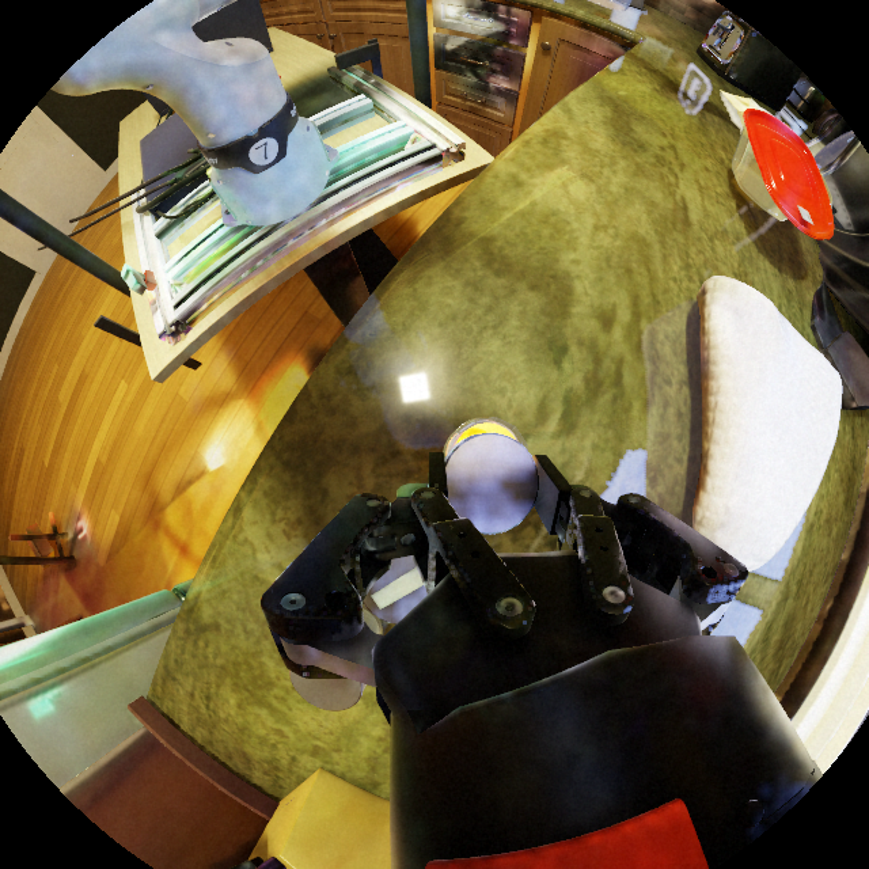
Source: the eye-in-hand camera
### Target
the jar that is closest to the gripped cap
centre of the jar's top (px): (489, 457)
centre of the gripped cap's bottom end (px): (486, 481)
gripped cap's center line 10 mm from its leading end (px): (489, 482)
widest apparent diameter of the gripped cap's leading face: 96 px
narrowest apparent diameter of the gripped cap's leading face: 93 px
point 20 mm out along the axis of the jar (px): (495, 455)
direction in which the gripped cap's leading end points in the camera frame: [0.02, 0.09, 1.00]
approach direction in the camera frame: [0.03, 0.10, 0.99]
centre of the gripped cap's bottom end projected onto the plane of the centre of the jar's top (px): (486, 481)
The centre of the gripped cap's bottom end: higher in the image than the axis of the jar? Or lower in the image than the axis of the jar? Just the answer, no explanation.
lower
